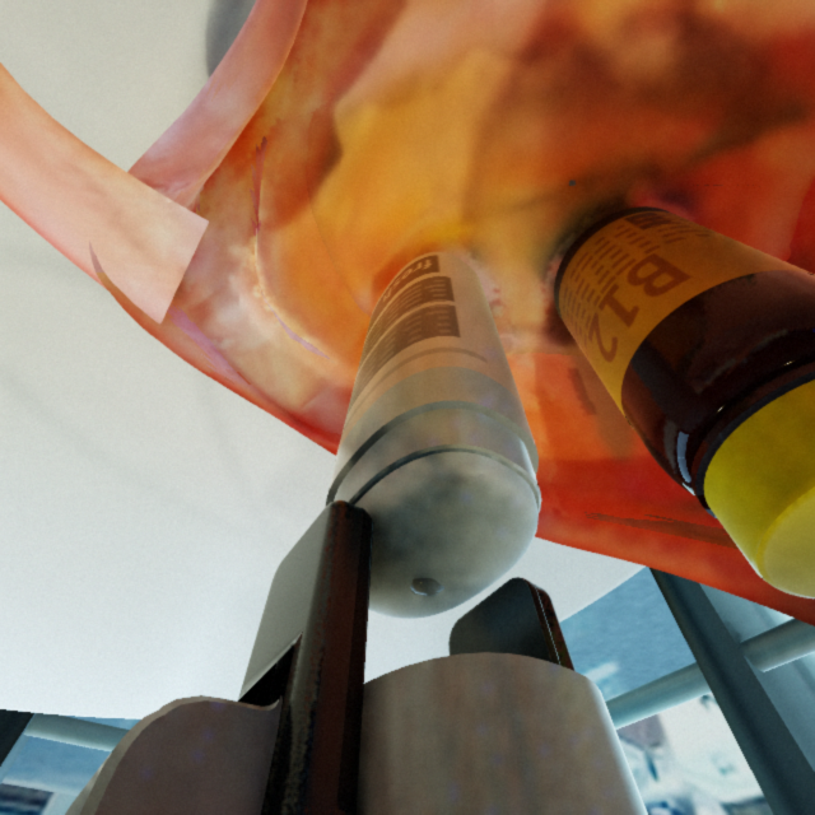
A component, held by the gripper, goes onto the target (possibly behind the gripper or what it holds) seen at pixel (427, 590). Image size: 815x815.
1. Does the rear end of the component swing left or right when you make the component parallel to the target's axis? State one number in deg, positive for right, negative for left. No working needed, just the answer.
-4
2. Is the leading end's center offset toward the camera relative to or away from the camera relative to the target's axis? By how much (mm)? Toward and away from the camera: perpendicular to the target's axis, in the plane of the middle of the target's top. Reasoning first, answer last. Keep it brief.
Leading end at (430, 742), target at (427, 590)
Gap along the axis ≈ 16.7 mm
Pushed straight on, it lands at (428, 609)
Its miss has a component of 19.2 px away from the camera
Scale that way ≈ 3.59 px/mm
Offset = 19.2 / 3.59 = 5.3 mm
Answer: 5.3 mm away
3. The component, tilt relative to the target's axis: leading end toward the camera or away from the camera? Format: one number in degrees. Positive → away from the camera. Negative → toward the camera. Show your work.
If it were straight, the component would be seen about 74° from end-on
It's seen about 72° from end-on
Its rear end leans 74 - 72 = 2° toward the camera, so its leading end points away from the camera
Answer: 2
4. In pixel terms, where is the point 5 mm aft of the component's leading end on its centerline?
(434, 796)
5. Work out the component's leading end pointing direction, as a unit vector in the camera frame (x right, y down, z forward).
[-0.04, -0.55, 0.84]
